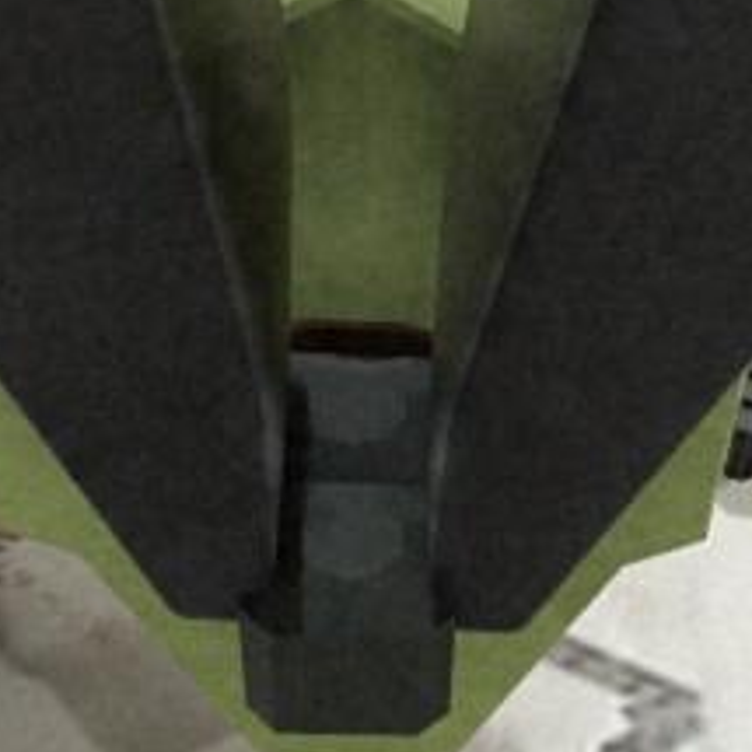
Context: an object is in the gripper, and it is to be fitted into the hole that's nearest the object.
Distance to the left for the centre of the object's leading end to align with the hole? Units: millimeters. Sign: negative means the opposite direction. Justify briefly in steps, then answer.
Leading end at [358, 403], hole at [356, 390]
Gap along the axis ≈ 8.0 mm
Pushed straight in, it lands at [360, 279]
Its miss has a component of 2.5 px to the right
Scale that way ≈ 20.53 px/mm
Offset = 2.5 / 20.53 = 0.1 mm
Answer: 0.1
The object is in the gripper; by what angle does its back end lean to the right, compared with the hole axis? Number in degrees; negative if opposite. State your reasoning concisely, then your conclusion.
Leading end at [358, 403]
10 mm back along its center line: [351, 571]
If it were straight, that would be at [355, 578]
The difference has a component of 4.0 px to the left
At about 24.15 px/mm, that's 4.0 / 24.15 = 0.2 mm
Its back end leans asin(0.2 / 10) = 1° that way, so its leading end points to the right
Answer: -1
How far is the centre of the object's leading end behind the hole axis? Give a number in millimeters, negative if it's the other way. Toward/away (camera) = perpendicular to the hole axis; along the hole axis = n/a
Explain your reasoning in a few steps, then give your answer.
Leading end at [358, 403], hole at [356, 390]
Gap along the axis ≈ 8.0 mm
Pushed straight in, it lands at [360, 279]
Its miss has a component of 110.7 px toward the viewer
Scale that way ≈ 14.94 px/mm
Offset = 110.7 / 14.94 = 7.4 mm
Answer: -7.4
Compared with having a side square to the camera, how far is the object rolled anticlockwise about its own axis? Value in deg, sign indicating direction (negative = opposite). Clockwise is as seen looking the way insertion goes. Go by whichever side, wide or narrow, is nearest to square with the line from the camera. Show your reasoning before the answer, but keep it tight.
Across its leading end, its midline runs from [263, 399] to [453, 407]
Square to the camera, that would run from [263, 397] to [452, 409]
So it's rolled about 2° anticlockwise
Answer: 2
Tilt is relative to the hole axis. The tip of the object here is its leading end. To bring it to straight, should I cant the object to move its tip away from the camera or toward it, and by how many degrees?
Tip toward the camera, 2°
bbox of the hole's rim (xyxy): [259, 327, 451, 449]
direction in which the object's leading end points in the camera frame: [-0.05, -0.81, 0.59]
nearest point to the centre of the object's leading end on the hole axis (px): [354, 511]
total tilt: 3 deg
